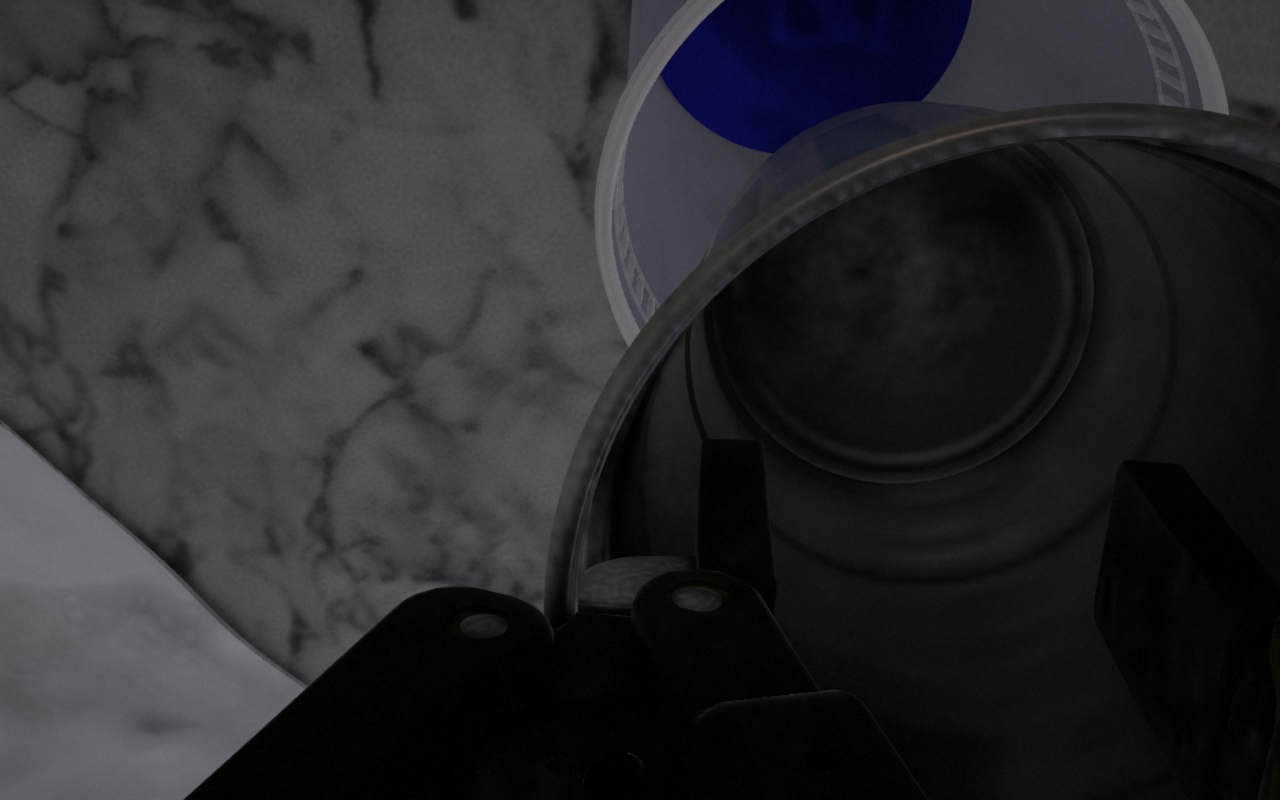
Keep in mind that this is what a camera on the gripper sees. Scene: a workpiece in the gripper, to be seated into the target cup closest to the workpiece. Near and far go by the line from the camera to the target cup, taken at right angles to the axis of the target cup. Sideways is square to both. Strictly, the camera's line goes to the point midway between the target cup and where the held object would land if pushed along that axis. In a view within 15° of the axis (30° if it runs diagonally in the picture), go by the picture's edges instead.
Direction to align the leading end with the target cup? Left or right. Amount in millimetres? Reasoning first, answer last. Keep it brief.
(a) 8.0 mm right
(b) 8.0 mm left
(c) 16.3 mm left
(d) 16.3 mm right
Leading end at (900, 299), target cup at (915, 222)
Gap along the axis ≈ 20.5 mm
Pushed straight in, it lands at (876, 244)
Its miss has a component of 44.9 px left
Scale that way ≈ 5.6 px/mm
Offset = 44.9 / 5.6 = 8.0 mm
Answer: a

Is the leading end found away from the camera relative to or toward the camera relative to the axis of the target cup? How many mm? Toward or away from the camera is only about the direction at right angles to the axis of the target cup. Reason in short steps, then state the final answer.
Leading end at (900, 299), target cup at (915, 222)
Gap along the axis ≈ 20.5 mm
Pushed straight in, it lands at (876, 244)
Its miss has a component of 2.8 px away from the camera
Scale that way ≈ 4.76 px/mm
Offset = 2.8 / 4.76 = 0.6 mm
Answer: away, 0.6 mm

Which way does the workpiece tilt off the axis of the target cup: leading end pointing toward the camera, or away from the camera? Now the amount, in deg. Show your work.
Leading end at (900, 299)
50 mm back along its center line: (946, 393)
If it were straight, that would be at (974, 470)
The difference has a component of 73.9 px toward the camera
At about 5.65 px/mm, that's 73.9 / 5.65 = 13.1 mm
Its tail end leans asin(13.1 / 50) = 15° that way, so its leading end points away from the camera
Answer: away, 15 degrees

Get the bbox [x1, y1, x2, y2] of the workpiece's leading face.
[711, 106, 1090, 475]

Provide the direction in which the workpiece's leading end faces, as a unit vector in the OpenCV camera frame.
[0.04, -0.33, 0.94]

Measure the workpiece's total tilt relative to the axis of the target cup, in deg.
15 degrees
